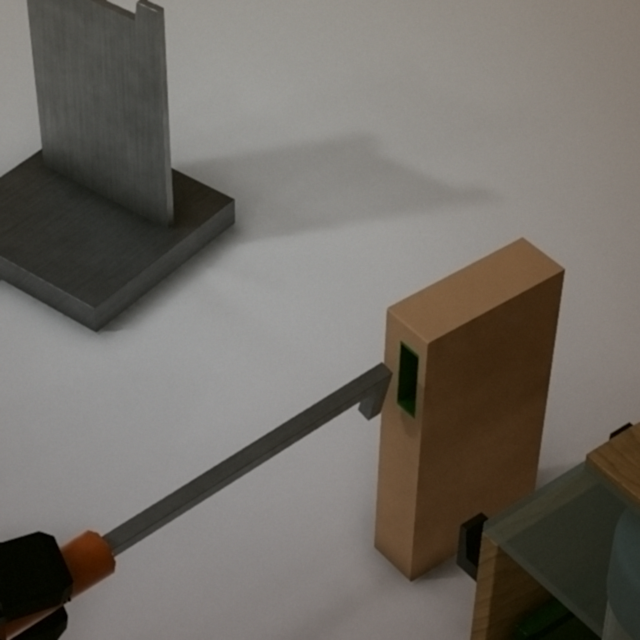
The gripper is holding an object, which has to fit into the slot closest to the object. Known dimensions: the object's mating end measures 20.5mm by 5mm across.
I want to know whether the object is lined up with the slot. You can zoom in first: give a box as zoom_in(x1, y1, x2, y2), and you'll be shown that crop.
zoom_in(210, 300, 520, 610)
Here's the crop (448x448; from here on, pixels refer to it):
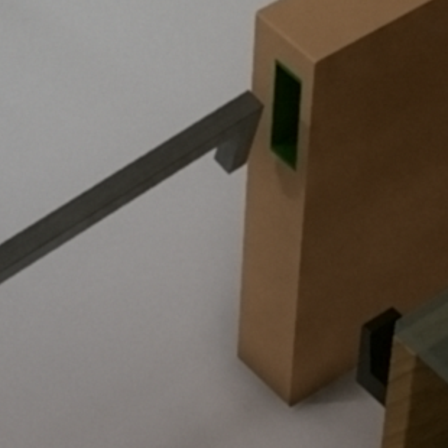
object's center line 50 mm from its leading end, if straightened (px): (44, 237)
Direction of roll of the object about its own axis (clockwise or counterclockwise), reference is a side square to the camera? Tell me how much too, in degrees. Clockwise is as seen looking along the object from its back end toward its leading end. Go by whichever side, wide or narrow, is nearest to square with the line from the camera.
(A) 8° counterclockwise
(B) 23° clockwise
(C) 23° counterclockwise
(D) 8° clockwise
C
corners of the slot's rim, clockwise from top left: (276, 63), (301, 84), (295, 167), (271, 146)
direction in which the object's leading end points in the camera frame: [0.75, -0.45, 0.49]
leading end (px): (247, 126)
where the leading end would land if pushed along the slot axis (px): (279, 109)
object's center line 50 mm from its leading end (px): (54, 249)
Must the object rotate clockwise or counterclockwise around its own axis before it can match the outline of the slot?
counterclockwise
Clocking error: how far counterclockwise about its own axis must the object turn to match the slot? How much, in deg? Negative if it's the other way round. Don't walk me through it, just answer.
13
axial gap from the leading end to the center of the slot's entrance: 8.2 mm
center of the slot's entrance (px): (285, 115)
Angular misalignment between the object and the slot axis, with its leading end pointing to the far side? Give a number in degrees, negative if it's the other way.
1
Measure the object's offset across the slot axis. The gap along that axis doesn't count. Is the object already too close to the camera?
No
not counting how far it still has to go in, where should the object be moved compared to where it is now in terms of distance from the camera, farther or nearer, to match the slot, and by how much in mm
nearer, 1.0 mm
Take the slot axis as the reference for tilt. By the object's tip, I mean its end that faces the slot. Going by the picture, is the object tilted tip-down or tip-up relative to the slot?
tip-up
